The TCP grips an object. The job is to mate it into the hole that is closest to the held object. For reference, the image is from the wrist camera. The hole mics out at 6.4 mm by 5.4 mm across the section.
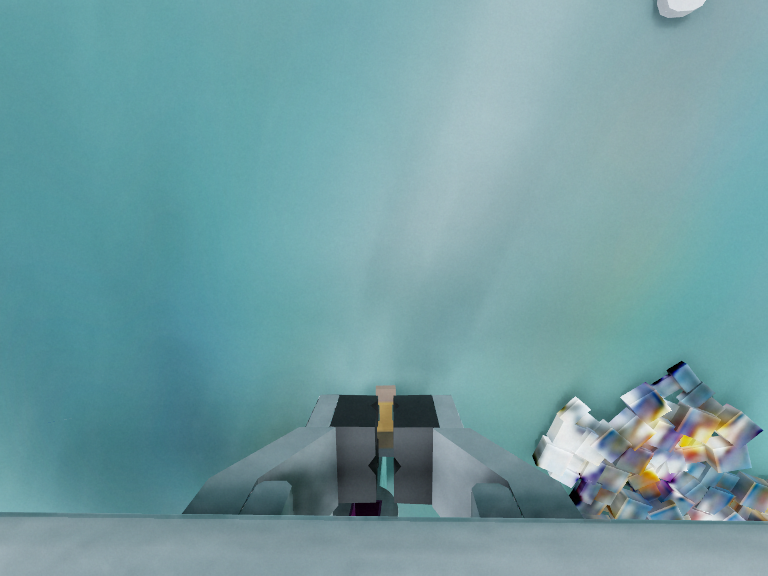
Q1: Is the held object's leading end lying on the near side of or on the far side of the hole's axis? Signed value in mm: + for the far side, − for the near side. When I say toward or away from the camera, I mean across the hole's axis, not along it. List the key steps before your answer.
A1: Leading end at (386, 451), hole at (365, 510)
Gap along the axis ≈ 11.5 mm
Pushed straight in, it lands at (387, 487)
Its miss has a component of 21.4 px to the far side
Scale that way ≈ 3.36 px/mm
Offset = 21.4 / 3.36 = 6.4 mm
Answer: 6.4

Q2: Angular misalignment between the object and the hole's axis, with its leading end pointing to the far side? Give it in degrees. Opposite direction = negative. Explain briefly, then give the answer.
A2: If it were straight, the object would be seen about 49° from end-on
It's seen about 54° from end-on
Its rear end leans 54 - 49 = 5° to the far side, so its leading end points to the near side
Answer: -5

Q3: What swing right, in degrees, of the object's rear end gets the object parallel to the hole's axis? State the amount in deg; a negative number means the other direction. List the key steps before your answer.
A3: Leading end at (386, 451)
10 mm back along its center line: (386, 415)
If it were straight, that would be at (386, 417)
The difference has a component of 0.2 px right
At about 4.0 px/mm, that's 0.2 / 4.0 = 0.0 mm
Its rear end leans asin(0.0 / 10) = 0° that way
Answer: 0

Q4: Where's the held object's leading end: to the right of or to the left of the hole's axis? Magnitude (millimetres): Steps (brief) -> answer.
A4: Leading end at (386, 451), hole at (365, 510)
Gap along the axis ≈ 11.5 mm
Pushed straight in, it lands at (387, 487)
Its miss has a component of 22.0 px right
Scale that way ≈ 3.92 px/mm
Offset = 22.0 / 3.92 = 5.6 mm
Answer: 5.6 mm right

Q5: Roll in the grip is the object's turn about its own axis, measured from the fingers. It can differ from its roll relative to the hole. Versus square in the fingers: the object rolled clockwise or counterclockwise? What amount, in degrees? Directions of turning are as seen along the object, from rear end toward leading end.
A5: 2° counterclockwise
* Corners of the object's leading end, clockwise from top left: (376, 446), (396, 445), (397, 456), (376, 456)
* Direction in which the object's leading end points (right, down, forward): [0.01, 0.99, 0.17]
